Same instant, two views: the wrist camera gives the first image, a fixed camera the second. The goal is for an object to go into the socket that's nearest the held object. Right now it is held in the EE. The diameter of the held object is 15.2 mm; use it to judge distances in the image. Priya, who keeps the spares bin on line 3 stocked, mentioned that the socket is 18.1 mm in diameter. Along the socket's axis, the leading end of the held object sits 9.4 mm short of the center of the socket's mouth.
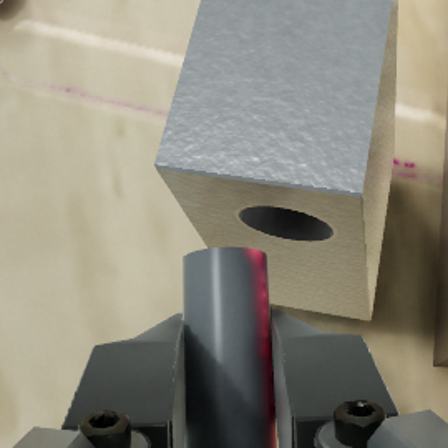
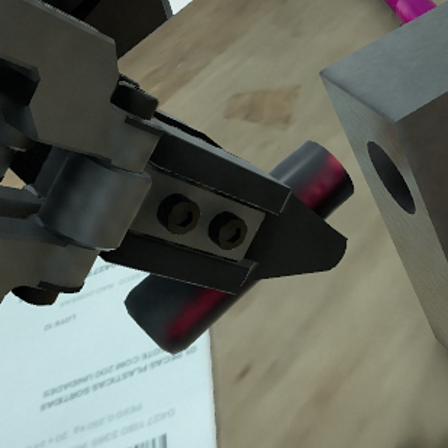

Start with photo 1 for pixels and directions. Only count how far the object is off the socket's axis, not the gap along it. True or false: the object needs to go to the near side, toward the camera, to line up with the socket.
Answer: False
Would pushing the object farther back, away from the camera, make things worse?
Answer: No
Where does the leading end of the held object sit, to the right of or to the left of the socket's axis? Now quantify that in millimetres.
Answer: Left, 9.8 mm
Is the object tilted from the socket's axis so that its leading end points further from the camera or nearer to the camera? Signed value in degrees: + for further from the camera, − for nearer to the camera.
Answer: -1
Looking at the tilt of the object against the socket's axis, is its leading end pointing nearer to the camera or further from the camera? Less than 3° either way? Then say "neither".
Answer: neither
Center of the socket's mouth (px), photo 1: (285, 224)
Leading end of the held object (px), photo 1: (224, 257)
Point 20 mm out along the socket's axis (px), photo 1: (264, 330)
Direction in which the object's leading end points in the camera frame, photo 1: [-0.04, -0.91, 0.41]
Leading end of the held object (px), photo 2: (328, 168)
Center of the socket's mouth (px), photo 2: (390, 178)
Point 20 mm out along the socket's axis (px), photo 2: (309, 227)
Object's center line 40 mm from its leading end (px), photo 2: (182, 298)
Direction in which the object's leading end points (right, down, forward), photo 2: [0.67, -0.63, 0.40]
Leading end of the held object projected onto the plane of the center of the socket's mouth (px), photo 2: (365, 146)
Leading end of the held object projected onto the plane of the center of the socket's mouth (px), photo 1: (235, 209)
